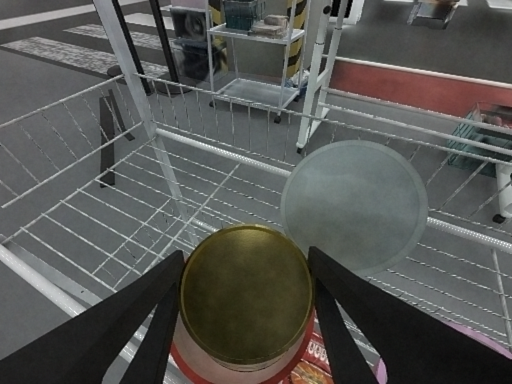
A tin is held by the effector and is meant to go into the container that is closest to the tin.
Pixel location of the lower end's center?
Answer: (247, 305)

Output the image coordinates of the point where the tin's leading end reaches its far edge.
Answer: (241, 256)

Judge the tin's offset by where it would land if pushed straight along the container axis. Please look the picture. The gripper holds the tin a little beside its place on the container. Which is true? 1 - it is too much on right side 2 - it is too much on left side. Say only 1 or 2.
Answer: 1

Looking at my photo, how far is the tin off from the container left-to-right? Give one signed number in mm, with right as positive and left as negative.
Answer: +4 mm

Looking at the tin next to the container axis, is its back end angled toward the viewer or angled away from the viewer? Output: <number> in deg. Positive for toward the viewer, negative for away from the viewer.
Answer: 0.6

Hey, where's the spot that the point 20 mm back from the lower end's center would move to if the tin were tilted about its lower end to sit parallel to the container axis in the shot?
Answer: (246, 294)

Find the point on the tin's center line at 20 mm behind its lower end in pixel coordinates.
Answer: (247, 294)

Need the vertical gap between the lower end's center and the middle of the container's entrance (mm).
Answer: 7

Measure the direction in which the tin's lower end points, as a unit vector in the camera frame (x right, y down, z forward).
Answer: [-0.02, 0.67, 0.75]

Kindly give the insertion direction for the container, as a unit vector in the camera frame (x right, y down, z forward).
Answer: [-0.01, 0.67, 0.74]

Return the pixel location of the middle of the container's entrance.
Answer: (240, 297)

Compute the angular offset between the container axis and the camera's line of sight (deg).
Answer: 17.6

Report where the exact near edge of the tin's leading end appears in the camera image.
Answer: (255, 371)

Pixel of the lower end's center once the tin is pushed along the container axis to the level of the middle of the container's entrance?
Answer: (247, 308)

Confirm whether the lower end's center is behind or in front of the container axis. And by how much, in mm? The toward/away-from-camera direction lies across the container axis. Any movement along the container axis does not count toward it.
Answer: 8 mm in front

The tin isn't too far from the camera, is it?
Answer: No, it isn't.
